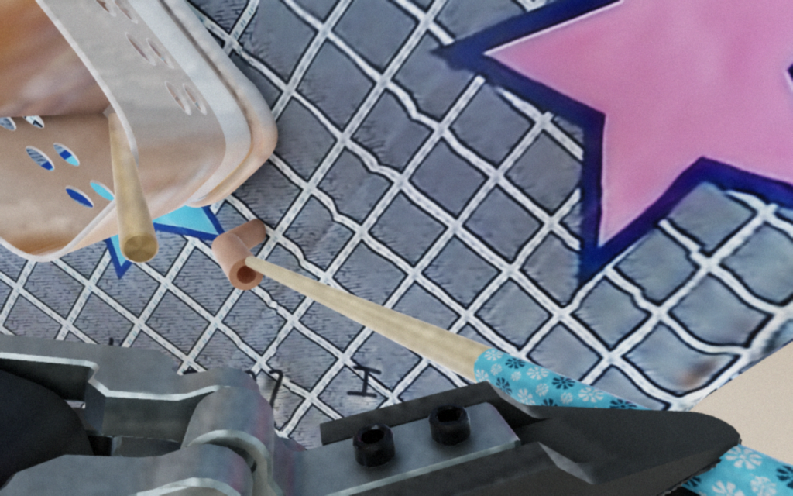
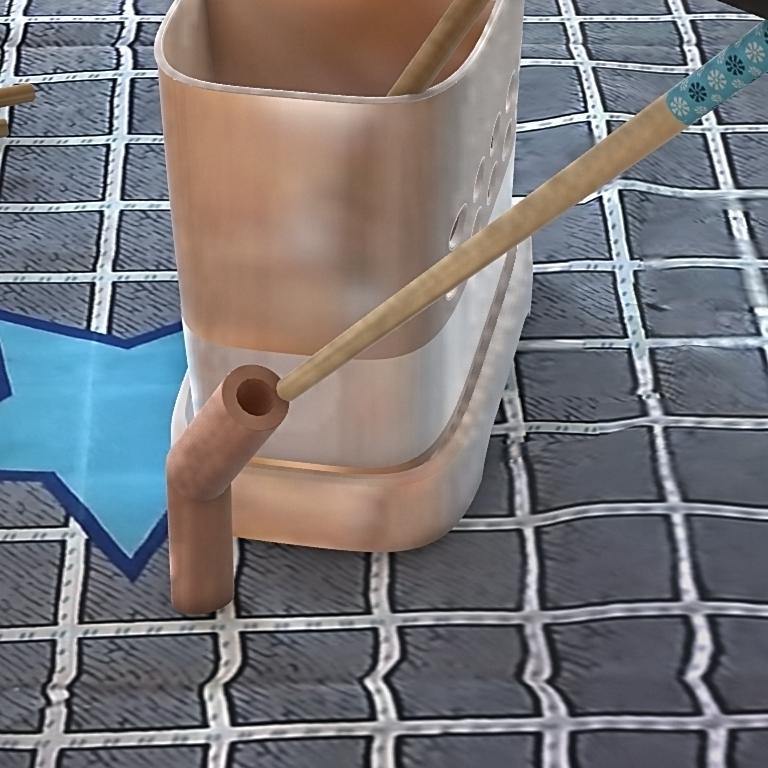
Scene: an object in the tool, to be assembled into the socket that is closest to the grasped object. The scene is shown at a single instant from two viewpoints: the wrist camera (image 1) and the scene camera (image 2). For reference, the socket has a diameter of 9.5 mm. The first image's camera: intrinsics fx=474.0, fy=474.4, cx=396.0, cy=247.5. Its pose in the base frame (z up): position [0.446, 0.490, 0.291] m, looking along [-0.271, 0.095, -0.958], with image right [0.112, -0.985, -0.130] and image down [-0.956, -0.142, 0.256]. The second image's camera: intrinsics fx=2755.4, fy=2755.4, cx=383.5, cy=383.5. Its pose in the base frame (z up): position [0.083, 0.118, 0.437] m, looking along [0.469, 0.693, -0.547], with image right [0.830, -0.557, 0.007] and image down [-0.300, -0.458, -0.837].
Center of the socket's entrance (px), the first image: (246, 274)
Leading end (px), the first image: (250, 261)
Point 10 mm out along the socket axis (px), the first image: (251, 281)
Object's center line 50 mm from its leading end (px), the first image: (291, 279)
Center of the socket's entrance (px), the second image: (255, 397)
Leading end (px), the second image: (285, 391)
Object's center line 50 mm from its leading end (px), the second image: (393, 313)
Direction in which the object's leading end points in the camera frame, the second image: [-0.51, 0.35, 0.79]
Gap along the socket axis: 0.001 m
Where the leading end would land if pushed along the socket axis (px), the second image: (283, 392)
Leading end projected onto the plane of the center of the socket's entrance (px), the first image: (249, 260)
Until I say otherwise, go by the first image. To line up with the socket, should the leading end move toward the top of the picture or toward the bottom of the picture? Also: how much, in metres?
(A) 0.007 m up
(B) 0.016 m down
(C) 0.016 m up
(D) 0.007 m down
D
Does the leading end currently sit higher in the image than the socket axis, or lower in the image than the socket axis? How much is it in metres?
Higher, 0.007 m
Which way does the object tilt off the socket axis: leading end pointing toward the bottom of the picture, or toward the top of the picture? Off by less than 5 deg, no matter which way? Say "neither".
Down
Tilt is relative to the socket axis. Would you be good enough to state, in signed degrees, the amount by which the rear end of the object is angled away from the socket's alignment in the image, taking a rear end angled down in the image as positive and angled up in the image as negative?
-9°
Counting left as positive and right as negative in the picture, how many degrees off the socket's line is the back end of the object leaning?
-6°
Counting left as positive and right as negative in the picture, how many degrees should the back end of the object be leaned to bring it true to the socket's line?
6°
